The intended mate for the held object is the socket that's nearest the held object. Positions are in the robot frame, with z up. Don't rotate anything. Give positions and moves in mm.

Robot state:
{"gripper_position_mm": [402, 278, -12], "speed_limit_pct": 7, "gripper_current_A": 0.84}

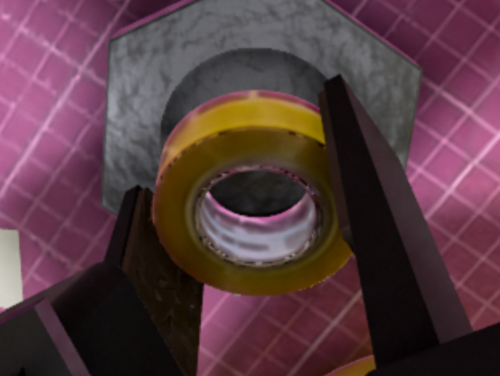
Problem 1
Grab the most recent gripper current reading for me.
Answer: 0.84 A
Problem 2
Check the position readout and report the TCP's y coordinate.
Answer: 278
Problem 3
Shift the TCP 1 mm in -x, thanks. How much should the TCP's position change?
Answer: [-1, 0, 0]
